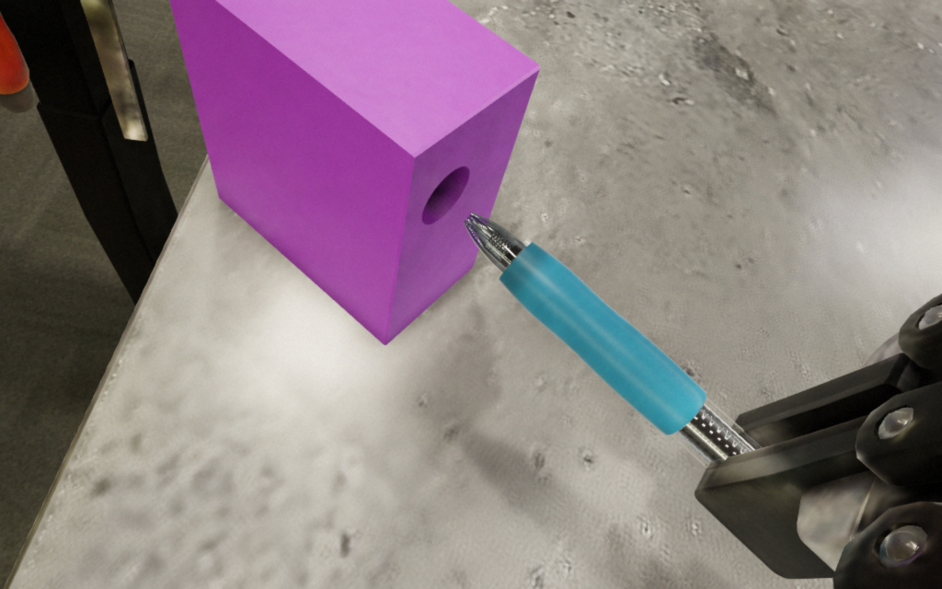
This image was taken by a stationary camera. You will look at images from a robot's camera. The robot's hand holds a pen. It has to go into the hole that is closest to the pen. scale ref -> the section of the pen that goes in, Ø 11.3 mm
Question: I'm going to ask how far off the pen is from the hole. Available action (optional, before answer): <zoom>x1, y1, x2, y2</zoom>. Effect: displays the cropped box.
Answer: <zoom>410, 140, 660, 390</zoom>
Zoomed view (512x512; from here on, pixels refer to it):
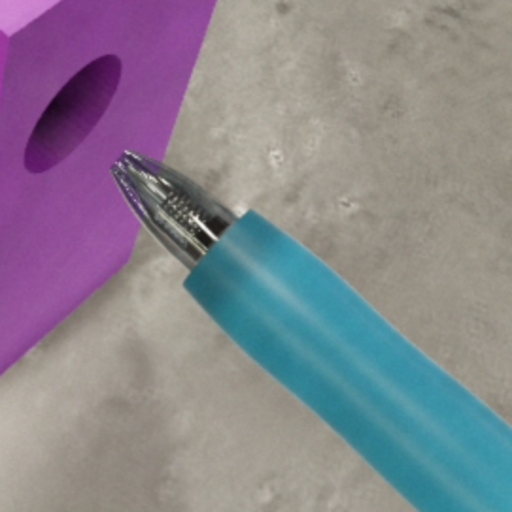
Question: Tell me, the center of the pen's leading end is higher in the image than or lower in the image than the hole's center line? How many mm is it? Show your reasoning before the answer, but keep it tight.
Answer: Leading end at (119, 159), hole at (73, 115)
Gap along the axis ≈ 5.8 mm
Pushed straight in, it lands at (73, 123)
Its miss has a component of 6.4 px toward the bottom of the picture
Scale that way ≈ 10.7 px/mm
Offset = 6.4 / 10.7 = 0.6 mm
Answer: 0.6 mm lower
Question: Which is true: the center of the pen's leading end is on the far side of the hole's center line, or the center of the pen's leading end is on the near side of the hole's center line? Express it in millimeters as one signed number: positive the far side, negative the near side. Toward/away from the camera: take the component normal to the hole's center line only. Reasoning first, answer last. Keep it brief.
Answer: Leading end at (119, 159), hole at (73, 115)
Gap along the axis ≈ 5.8 mm
Pushed straight in, it lands at (73, 123)
Its miss has a component of 5.3 px to the far side
Scale that way ≈ 3.64 px/mm
Offset = 5.3 / 3.64 = 1.5 mm
Answer: +1.5
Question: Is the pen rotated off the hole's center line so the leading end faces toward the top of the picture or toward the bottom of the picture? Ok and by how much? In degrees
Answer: 3° up
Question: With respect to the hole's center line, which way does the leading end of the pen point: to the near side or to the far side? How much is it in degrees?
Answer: 7° to the near side
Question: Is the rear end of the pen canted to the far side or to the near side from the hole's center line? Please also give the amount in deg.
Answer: 7° to the far side
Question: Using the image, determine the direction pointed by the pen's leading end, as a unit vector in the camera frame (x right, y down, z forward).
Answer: [-0.74, -0.67, 0.10]
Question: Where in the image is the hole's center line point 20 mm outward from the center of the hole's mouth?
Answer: (238, 246)
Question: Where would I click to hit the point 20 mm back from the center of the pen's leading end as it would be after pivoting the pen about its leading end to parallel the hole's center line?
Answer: (286, 292)
